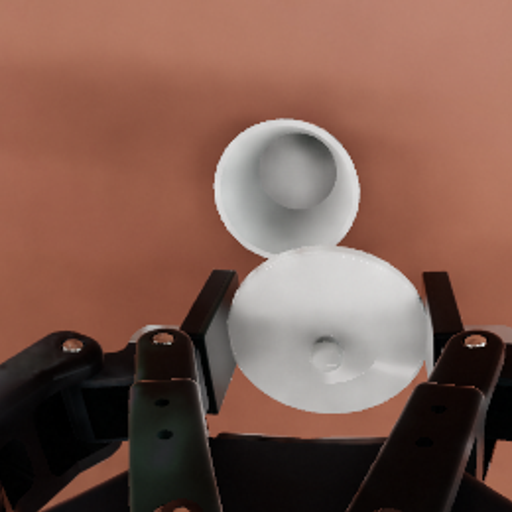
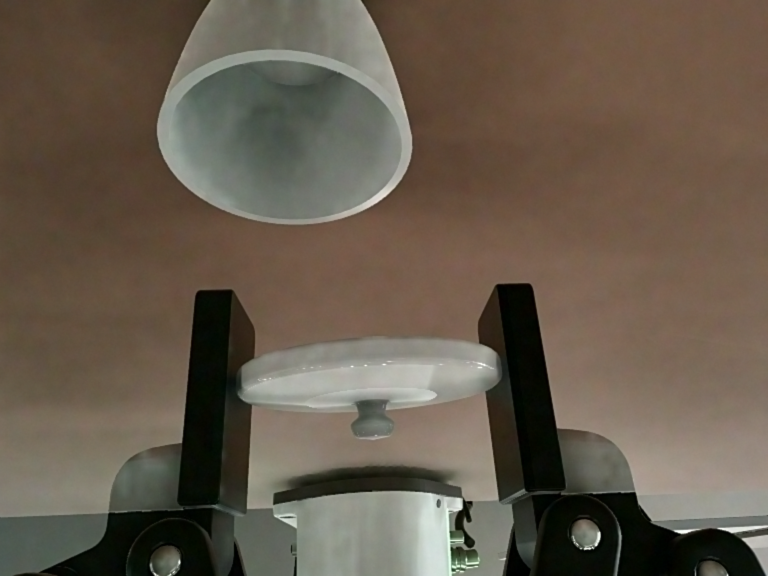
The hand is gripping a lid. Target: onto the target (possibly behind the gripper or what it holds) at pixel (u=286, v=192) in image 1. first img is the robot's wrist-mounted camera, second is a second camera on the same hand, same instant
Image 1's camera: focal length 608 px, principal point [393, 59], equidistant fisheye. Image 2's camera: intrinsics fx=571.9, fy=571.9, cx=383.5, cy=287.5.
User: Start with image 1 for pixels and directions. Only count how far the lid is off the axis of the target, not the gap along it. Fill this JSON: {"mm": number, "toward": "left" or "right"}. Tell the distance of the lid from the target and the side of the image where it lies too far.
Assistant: {"mm": 21.6, "toward": "right"}
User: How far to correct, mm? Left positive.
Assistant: 21.6 mm
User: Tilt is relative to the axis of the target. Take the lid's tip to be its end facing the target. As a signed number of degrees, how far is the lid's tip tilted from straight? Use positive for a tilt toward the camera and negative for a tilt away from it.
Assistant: +8°
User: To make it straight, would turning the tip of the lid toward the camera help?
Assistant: No
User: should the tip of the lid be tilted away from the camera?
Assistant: yes
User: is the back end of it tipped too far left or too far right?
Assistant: right
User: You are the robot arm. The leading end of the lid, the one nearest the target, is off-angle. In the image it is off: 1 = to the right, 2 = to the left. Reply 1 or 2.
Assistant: 2
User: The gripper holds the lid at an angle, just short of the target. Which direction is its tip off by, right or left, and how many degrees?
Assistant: Left, 3 degrees
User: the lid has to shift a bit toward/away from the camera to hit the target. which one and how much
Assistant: toward, 25.3 mm
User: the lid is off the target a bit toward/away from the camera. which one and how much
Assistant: away, 25.3 mm
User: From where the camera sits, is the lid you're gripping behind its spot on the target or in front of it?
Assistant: Behind
